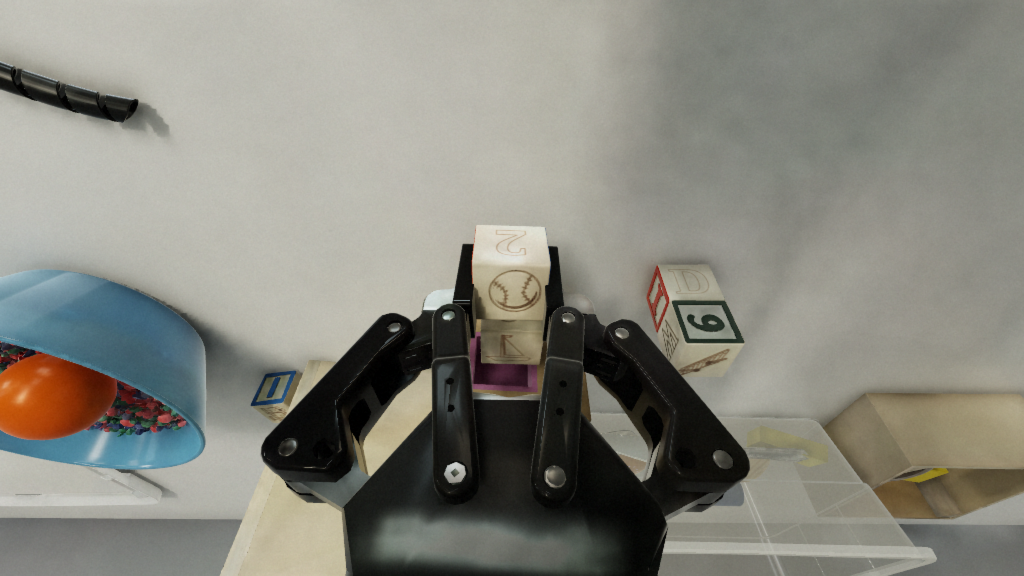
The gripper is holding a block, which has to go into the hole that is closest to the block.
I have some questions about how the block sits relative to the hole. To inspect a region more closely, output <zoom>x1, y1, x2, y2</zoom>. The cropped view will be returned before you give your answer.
<zoom>390, 190, 650, 450</zoom>
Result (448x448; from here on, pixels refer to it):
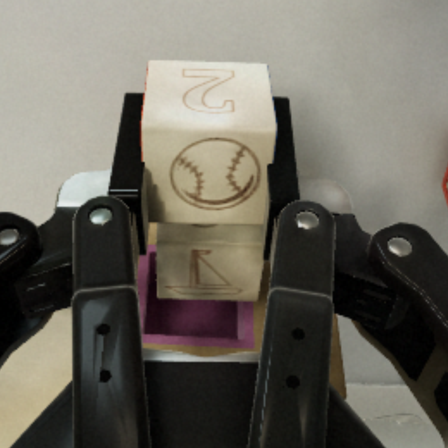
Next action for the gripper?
Tilt the block's tail end 2.6° right and 8.8° closer to the camera, pivoting on its leading end. Move the block 2 mm farther from the camera. Then push it straight in.
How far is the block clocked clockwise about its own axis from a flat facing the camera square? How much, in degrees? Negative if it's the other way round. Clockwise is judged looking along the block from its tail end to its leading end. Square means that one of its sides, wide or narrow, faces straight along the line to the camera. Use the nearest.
-2.0
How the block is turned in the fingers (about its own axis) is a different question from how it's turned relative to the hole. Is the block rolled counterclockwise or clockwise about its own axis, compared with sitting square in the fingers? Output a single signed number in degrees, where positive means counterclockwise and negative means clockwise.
+1.3
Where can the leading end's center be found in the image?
(204, 188)
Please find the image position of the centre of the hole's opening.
(194, 293)
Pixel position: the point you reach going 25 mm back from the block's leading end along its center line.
(208, 107)
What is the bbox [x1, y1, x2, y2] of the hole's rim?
[141, 251, 244, 339]
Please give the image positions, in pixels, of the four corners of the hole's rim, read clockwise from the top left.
(149, 251), (242, 257), (244, 339), (141, 334)
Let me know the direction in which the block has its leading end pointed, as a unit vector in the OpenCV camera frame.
[-0.04, 0.80, 0.61]
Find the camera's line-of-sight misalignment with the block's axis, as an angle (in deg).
51.2°
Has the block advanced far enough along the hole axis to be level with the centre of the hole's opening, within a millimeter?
No
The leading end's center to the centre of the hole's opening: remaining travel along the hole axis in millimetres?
52 mm
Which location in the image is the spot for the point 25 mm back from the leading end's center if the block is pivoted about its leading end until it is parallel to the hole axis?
(211, 117)
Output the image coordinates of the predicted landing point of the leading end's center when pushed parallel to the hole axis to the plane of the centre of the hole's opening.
(192, 300)
